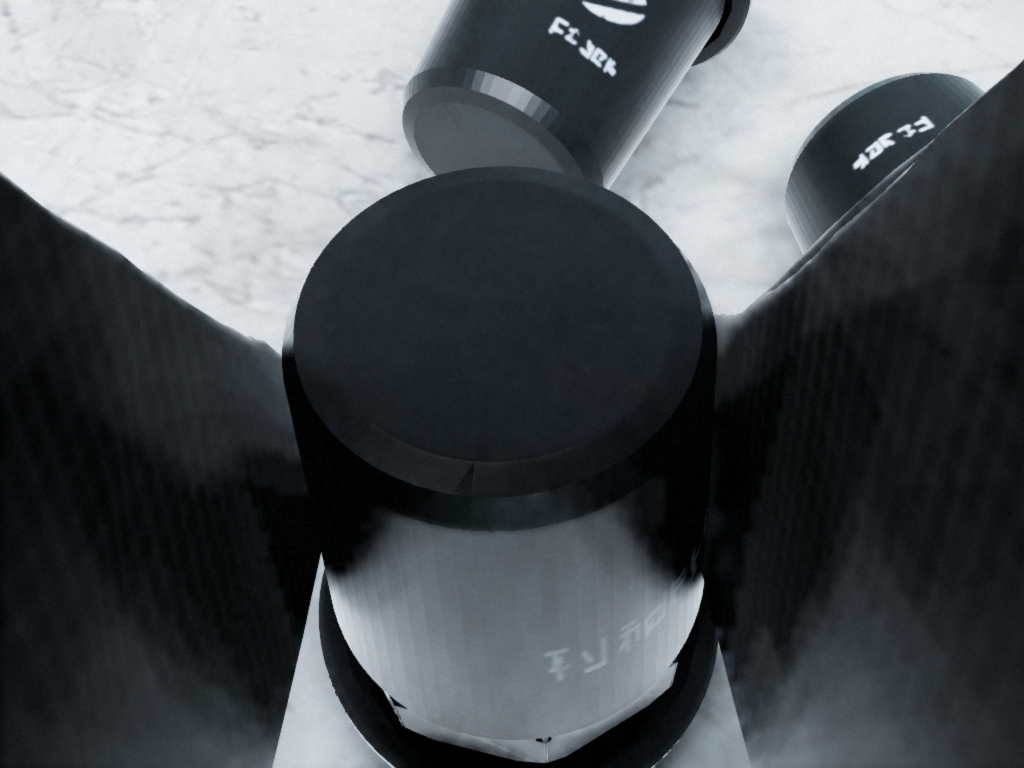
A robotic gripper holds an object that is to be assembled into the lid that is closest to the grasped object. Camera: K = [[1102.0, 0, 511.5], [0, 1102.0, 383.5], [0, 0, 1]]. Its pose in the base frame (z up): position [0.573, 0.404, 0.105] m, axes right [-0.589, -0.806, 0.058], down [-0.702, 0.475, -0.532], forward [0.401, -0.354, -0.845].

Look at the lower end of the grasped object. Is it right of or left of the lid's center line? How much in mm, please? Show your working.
Bottom at x=518, y=587, lid at x=521, y=599
Gap along the axis ≈ 3.2 mm
Pushed straight in, it lands at x=516, y=601
Its miss has a component of 4.1 px left
Scale that way ≈ 11.02 px/mm
Offset = 4.1 / 11.02 = 0.4 mm
So: Left, 0.4 mm
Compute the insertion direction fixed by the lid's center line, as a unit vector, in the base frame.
[0.00, 0.00, -1.00]
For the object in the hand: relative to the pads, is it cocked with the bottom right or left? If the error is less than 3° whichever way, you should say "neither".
neither
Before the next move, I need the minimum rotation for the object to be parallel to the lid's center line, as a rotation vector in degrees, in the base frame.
[4, -4, 0]
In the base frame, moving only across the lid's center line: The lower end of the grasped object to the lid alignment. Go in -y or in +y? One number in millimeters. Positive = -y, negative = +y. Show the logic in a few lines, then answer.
Move right ≈ 0.4 mm, along [-0.72, -0.70, 0.00]
Move away from the camera ≈ 0.2 mm, along [0.70, -0.72, 0.00]
y: 0.4 × -0.7 + 0.2 × -0.72 = -0.4 mm
So: 0.4
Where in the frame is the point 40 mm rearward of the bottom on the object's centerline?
x=497, y=318
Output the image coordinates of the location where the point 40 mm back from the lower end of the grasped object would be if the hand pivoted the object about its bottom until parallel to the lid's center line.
x=563, y=327
